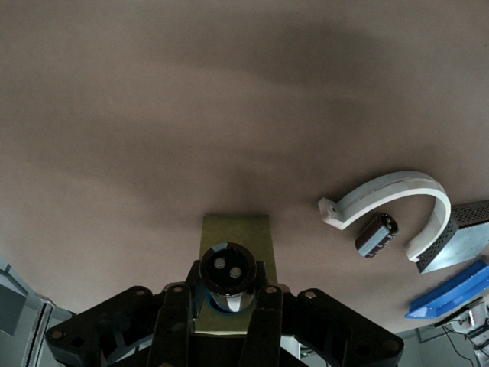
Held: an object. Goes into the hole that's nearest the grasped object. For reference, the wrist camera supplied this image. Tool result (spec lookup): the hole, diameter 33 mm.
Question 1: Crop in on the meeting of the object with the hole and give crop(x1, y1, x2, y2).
crop(160, 220, 290, 350)
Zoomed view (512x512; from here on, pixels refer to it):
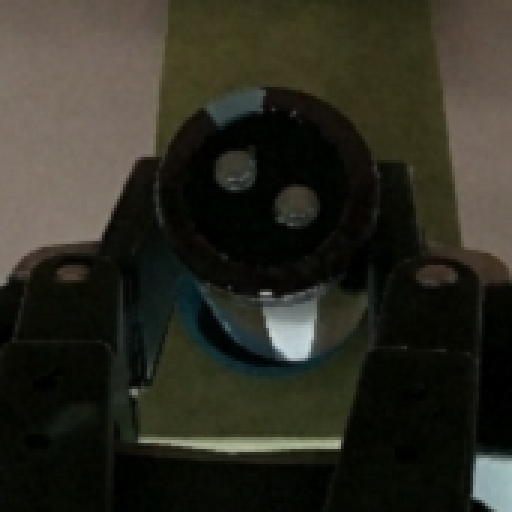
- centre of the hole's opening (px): [271, 287]
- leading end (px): [289, 285]
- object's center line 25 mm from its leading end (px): [281, 252]
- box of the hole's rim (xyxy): [186, 213, 357, 367]
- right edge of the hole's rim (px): [356, 278]
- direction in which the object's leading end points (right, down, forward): [0.01, 0.62, 0.79]
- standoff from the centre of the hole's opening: 3.1 mm
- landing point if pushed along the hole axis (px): [290, 291]
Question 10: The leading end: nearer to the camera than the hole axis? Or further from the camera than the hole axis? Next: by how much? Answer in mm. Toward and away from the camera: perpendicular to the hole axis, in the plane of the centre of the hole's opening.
1.1 mm nearer
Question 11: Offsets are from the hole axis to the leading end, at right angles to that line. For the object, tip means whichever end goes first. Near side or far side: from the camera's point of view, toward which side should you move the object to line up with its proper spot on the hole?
Far side
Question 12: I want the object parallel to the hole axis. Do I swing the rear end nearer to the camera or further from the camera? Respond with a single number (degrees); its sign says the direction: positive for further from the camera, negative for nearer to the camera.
10.3
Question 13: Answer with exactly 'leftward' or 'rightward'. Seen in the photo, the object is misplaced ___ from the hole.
rightward
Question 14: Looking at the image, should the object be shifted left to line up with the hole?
Yes
